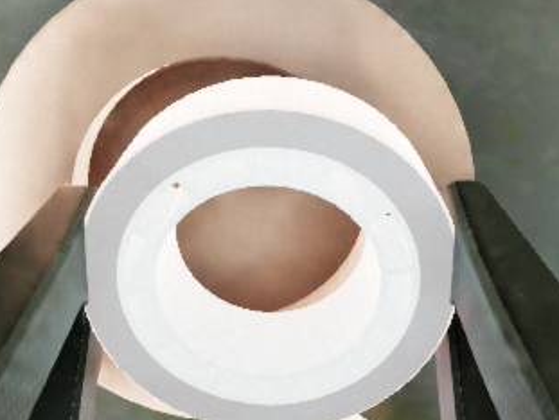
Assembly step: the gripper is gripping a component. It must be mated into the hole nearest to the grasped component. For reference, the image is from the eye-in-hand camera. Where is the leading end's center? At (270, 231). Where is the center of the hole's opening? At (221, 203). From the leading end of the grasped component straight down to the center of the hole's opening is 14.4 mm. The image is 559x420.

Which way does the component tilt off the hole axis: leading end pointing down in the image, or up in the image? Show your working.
Leading end at (270, 231)
10 mm back along its center line: (269, 260)
If it were straight, that would be at (269, 251)
The difference has a component of 9.8 px down in the image
At about 7.51 px/mm, that's 9.8 / 7.51 = 1.3 mm
Its tail end leans asin(1.3 / 10) = 7° that way, so its leading end points up in the image
=> up

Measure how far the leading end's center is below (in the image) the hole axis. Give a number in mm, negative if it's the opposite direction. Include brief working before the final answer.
Leading end at (270, 231), hole at (221, 203)
Gap along the axis ≈ 14.4 mm
Pushed straight in, it lands at (272, 208)
Its miss has a component of 4.3 px down in the image
Scale that way ≈ 6.25 px/mm
Offset = 4.3 / 6.25 = 0.7 mm
=> 0.7
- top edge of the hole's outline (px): (221, 56)
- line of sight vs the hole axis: 13 deg
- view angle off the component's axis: 22 deg
